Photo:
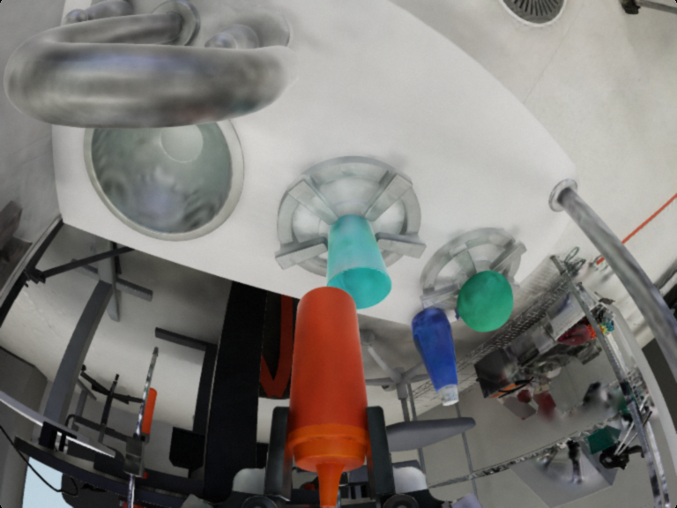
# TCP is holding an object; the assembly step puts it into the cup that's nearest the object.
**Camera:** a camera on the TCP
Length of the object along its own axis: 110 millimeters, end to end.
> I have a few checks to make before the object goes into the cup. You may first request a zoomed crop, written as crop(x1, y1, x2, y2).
crop(90, 108, 490, 508)
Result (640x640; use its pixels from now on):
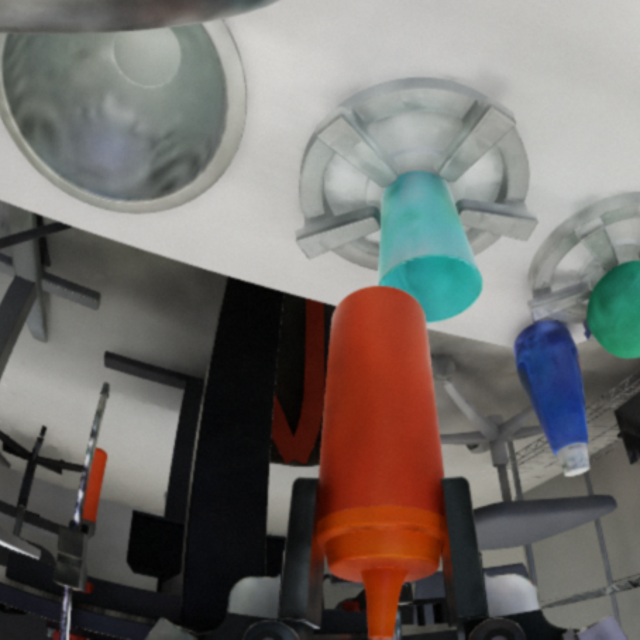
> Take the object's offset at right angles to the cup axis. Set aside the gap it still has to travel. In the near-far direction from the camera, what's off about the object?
It's too near the camera.
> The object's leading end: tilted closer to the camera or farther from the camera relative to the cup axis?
farther
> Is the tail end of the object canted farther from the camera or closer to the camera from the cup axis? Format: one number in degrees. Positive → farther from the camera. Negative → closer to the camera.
-14
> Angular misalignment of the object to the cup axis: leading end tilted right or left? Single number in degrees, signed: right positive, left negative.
-1
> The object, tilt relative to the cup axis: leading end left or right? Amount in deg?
1 degree left
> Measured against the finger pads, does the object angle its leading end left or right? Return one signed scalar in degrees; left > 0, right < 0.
2
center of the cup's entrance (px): [430, 291]
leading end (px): [378, 322]
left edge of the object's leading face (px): [332, 326]
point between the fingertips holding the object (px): [382, 492]
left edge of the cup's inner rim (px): [379, 297]
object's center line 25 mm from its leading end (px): [381, 369]
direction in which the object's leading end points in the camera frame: [-0.07, -0.48, 0.87]
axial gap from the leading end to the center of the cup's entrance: 30.4 mm
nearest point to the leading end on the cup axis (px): [438, 348]
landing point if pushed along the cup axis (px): [375, 262]
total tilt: 14 degrees
